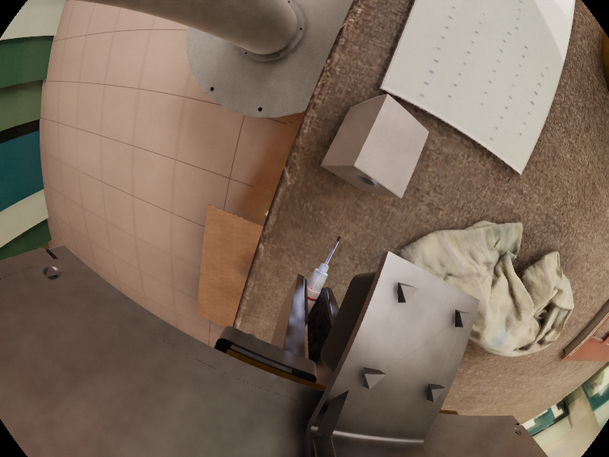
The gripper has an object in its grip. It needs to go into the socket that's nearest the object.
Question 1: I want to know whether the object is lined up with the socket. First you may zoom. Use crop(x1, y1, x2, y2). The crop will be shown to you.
crop(290, 150, 460, 320)
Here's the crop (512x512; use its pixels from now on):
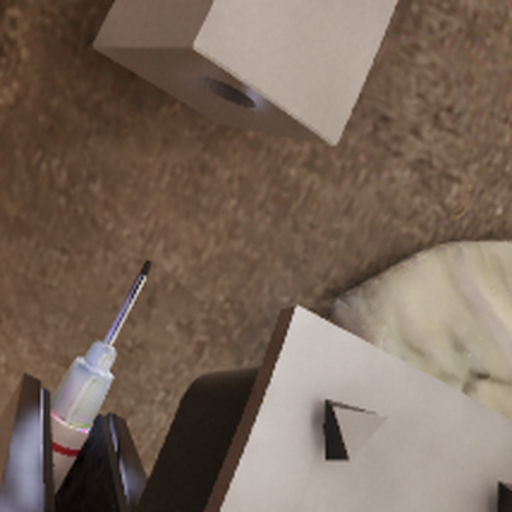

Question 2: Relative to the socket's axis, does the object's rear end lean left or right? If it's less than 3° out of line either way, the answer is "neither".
neither

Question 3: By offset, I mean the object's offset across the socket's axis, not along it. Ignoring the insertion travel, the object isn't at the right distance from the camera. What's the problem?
It's too far from the camera.

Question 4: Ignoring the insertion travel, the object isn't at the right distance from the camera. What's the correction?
Bring it closer to the camera.
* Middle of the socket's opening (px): [225, 91]
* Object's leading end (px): [150, 260]
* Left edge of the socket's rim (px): [195, 76]
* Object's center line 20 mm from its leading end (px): [104, 349]
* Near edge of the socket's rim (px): [228, 84]
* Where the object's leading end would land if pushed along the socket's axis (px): [226, 104]
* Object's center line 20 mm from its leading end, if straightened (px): [104, 350]
